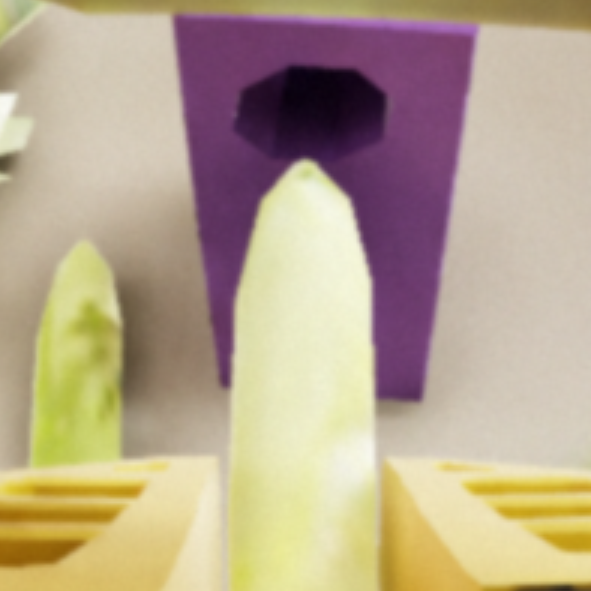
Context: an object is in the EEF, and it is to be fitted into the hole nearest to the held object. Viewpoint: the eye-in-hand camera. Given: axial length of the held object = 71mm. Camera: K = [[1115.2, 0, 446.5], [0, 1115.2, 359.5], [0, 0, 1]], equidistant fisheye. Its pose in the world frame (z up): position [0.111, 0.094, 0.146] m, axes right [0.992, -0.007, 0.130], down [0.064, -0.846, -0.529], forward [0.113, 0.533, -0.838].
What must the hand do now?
Tilt the object's back end 6 degrees left and 14 degrees toward the camera, pivoting on its leading end. Then slide it straight in.

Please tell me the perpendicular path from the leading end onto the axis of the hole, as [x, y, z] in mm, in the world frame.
[0.0, 0.0, 0.0]

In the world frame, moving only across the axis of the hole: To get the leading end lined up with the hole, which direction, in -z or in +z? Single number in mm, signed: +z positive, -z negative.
0.0

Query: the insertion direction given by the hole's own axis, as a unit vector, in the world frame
[0.03, 1.00, 0.00]
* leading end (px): [304, 163]
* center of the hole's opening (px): [311, 115]
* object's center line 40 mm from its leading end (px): [301, 552]
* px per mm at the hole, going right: 9.3
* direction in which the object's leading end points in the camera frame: [-0.03, -0.95, 0.30]
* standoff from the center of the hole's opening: 7.1 mm
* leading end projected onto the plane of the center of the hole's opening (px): [311, 115]
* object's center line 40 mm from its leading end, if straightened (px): [260, 519]
